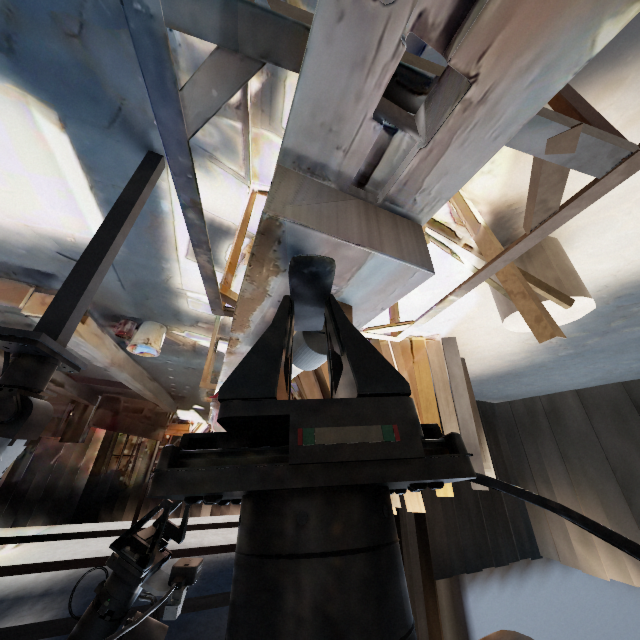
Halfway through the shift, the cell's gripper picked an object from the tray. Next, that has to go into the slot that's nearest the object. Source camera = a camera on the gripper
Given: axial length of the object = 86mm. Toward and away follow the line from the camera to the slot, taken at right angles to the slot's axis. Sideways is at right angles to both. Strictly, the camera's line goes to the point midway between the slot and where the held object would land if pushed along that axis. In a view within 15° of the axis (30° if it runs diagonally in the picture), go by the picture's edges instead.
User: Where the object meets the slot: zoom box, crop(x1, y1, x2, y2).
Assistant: crop(240, 230, 400, 390)
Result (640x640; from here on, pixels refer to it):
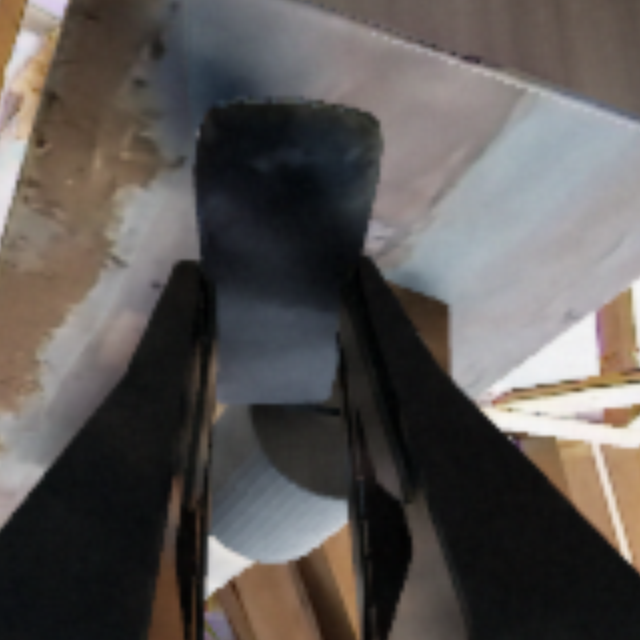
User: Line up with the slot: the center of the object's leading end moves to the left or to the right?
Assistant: right
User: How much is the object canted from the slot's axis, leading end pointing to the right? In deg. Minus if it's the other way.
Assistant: +14
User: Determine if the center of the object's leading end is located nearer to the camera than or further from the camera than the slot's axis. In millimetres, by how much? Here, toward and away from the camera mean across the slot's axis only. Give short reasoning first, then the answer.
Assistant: Leading end at (272, 401), slot at (336, 411)
Gap along the axis ≈ 3.9 mm
Pushed straight in, it lands at (266, 409)
Its miss has a component of 44.9 px nearer to the camera
Scale that way ≈ 4.2 px/mm
Offset = 44.9 / 4.2 = 10.7 mm
Answer: nearer, 10.7 mm
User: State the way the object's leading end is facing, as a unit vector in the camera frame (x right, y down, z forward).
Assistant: [-0.07, 0.46, 0.89]
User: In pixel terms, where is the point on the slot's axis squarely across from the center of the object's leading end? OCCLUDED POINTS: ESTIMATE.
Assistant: (343, 404)
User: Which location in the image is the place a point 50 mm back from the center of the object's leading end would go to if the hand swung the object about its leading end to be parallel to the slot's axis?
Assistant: (374, 275)
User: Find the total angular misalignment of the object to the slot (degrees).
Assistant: 17 degrees
